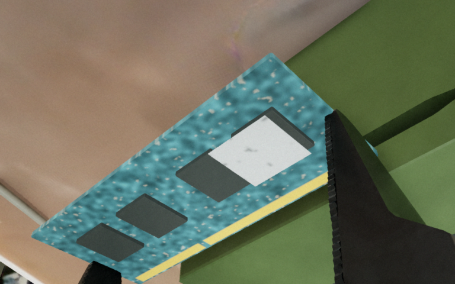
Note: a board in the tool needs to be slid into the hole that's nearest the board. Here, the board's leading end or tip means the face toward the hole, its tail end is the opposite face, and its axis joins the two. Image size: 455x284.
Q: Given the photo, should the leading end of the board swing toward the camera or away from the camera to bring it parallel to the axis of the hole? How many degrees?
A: 1° toward
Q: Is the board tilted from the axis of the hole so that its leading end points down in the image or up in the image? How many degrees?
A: 1° up
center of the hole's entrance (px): (323, 166)
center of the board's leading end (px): (240, 228)
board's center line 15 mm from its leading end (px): (188, 197)
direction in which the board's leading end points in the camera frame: [0.69, 0.50, 0.52]
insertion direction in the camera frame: [0.69, 0.51, 0.51]
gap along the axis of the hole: 12.2 mm
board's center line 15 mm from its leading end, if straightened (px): (188, 196)
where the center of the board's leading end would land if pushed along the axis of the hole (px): (276, 251)
